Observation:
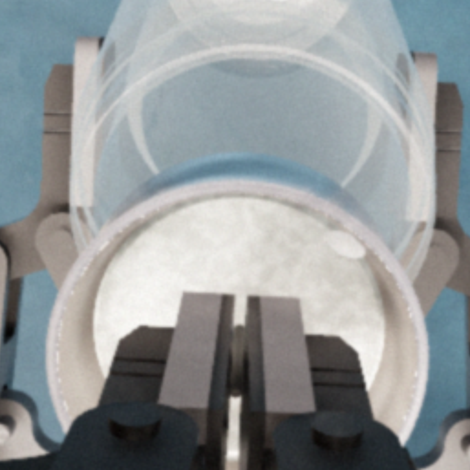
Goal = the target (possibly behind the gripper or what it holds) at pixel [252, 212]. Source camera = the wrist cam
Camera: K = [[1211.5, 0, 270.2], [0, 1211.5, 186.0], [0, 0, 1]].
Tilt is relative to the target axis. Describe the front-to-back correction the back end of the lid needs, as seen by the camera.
Leaning away from the camera

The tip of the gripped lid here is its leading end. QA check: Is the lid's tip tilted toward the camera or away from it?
The tip is tilted 8° away from the camera.

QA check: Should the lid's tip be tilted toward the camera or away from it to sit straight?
The tip should be tilted 8° toward the camera.

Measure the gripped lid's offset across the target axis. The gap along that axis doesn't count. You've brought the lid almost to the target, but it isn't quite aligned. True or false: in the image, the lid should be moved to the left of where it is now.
False

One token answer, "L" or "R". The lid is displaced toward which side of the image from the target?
L

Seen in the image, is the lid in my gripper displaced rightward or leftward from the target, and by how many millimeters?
Leftward, 1.4 mm

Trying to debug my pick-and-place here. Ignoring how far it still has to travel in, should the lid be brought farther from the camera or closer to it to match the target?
Closer

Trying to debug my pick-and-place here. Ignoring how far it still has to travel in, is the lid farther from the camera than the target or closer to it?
Farther

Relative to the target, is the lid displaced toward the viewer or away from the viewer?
Away from the viewer
